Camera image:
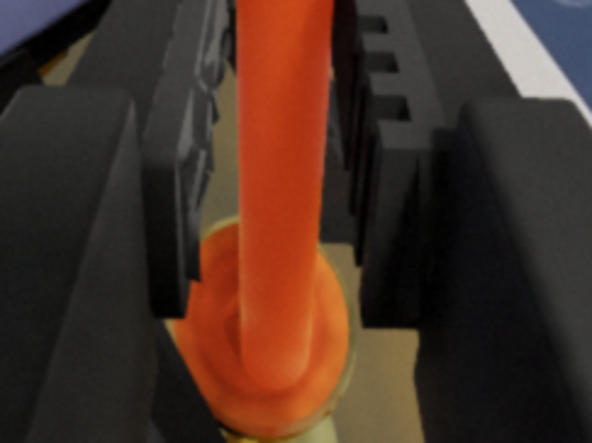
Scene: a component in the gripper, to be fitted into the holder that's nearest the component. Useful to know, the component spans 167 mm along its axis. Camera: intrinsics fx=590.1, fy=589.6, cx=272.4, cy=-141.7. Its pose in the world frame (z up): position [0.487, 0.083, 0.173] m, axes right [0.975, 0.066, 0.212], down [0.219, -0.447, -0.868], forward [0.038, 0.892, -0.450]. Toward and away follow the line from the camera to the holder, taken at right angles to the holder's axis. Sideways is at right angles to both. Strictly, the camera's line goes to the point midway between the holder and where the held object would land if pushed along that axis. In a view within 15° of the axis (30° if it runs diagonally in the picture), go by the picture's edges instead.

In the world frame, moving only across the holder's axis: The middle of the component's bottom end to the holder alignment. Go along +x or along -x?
-x
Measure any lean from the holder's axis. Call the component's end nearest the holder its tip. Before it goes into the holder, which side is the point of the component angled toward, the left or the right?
It's angled toward the right.
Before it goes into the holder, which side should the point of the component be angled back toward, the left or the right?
It should be angled back toward the left.
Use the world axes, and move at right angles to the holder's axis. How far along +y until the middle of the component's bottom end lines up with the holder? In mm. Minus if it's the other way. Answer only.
6.3
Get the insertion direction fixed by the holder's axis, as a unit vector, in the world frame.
[0.00, 0.00, -1.00]
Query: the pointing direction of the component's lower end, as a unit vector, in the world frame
[0.20, -0.01, -0.98]
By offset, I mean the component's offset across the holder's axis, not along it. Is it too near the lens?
Yes
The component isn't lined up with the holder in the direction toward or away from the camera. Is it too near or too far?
Too near
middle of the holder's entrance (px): (262, 309)
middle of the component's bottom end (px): (275, 350)
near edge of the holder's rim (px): (221, 405)
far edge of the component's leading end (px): (288, 315)
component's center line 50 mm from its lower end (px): (281, 150)
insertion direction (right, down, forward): [-0.21, 0.87, 0.45]
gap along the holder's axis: 1.1 mm
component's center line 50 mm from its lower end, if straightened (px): (356, 163)
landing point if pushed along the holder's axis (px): (273, 353)
